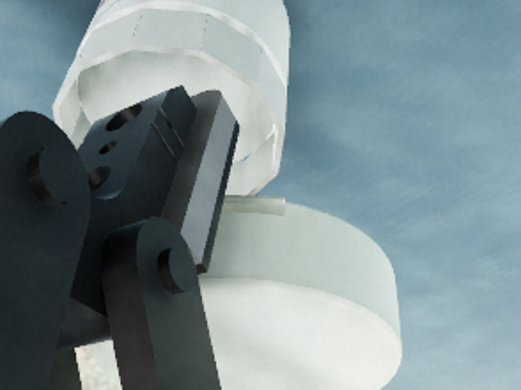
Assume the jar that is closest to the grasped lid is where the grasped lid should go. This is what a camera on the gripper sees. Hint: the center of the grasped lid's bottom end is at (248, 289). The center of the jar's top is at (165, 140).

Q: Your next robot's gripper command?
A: Move the grasped lid 20.8 mm left. Then guide it straight on.
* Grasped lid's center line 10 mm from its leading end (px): (245, 337)
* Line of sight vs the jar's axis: 46°
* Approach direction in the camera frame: [0.05, -0.73, 0.68]
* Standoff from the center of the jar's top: 33.9 mm
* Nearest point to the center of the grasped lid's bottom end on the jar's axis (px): (136, 271)
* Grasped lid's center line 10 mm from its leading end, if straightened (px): (244, 337)
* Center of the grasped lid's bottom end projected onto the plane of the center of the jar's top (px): (259, 157)
